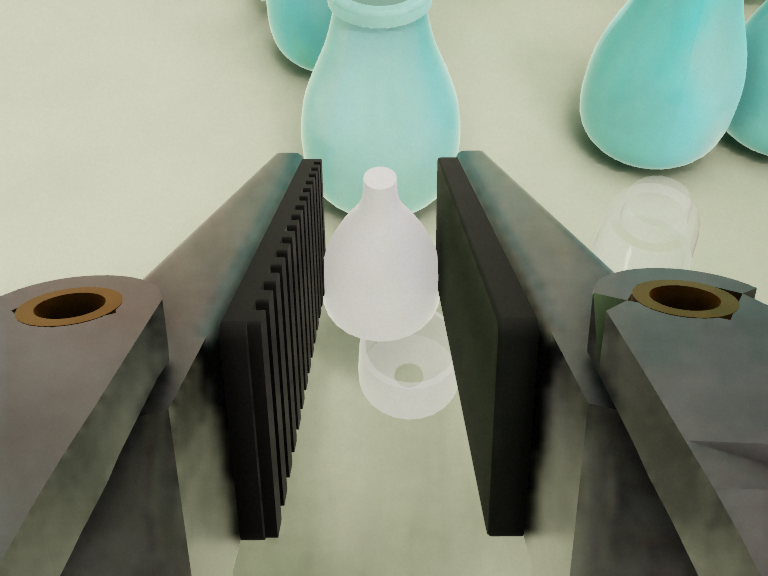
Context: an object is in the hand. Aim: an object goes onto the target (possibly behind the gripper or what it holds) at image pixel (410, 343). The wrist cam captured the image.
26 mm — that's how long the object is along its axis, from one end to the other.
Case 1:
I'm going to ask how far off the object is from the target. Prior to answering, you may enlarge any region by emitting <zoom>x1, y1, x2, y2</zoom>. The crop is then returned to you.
<zoom>240, 100, 610, 470</zoom>
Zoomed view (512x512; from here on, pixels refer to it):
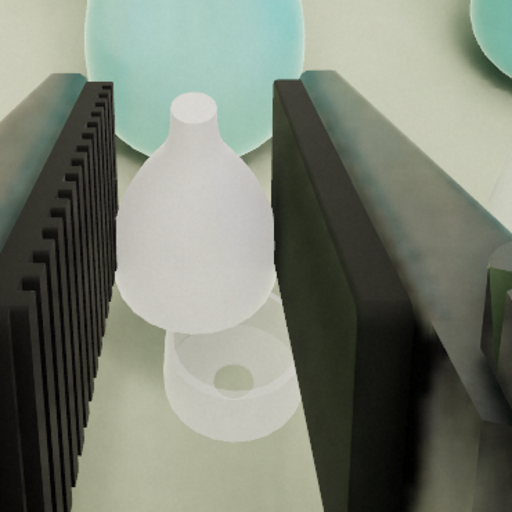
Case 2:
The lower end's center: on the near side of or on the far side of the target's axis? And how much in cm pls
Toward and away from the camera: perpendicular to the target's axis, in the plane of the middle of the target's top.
Near side, 0.25 cm
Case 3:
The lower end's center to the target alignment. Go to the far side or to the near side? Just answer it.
Far side
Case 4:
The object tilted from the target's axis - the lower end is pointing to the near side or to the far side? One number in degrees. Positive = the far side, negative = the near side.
1
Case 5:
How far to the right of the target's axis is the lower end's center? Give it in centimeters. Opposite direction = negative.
-0.53
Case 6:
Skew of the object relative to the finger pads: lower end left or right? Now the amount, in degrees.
0°
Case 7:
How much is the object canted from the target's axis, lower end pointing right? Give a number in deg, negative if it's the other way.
0
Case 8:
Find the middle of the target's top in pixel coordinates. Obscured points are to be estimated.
(235, 337)
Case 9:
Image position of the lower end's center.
(195, 267)
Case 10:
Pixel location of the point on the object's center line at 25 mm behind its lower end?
(194, 115)
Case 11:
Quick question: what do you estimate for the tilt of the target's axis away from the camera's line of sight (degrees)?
35°
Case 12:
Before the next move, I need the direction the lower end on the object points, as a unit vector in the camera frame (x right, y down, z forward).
[0.00, 0.62, 0.78]
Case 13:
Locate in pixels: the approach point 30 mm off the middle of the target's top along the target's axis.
(242, 185)
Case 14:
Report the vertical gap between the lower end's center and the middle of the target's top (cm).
1.81 cm
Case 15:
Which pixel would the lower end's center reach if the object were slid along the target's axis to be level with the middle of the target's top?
(196, 351)
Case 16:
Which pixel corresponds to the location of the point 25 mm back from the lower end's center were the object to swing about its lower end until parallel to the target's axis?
(194, 112)
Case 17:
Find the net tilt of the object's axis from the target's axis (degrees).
1°
